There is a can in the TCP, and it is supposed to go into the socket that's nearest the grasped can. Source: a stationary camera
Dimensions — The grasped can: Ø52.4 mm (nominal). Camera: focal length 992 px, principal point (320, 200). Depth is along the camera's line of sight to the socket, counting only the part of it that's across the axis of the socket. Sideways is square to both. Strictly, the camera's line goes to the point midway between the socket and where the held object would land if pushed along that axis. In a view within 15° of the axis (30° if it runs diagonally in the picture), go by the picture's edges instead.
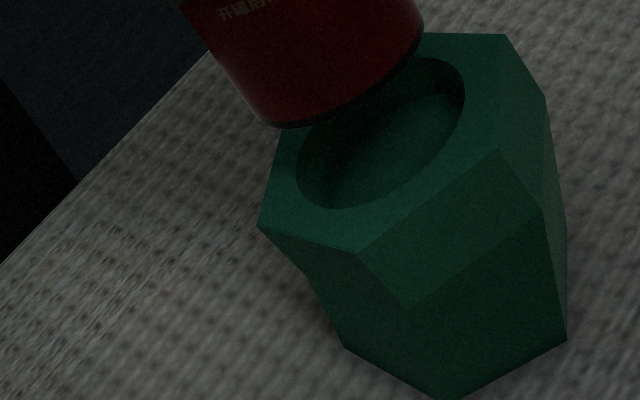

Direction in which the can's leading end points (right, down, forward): [0.48, 0.68, 0.56]
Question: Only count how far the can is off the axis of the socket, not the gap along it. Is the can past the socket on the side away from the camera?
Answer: Yes
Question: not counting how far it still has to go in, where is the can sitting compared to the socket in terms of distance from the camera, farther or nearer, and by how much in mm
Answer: farther, 9.2 mm
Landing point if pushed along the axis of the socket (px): (373, 109)
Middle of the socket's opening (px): (376, 130)
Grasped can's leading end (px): (336, 63)
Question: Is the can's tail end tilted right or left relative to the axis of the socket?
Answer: Right
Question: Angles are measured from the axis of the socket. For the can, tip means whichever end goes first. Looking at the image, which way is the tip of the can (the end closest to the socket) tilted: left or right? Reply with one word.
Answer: left
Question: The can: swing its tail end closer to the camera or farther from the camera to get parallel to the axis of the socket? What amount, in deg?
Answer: Closer, 1°
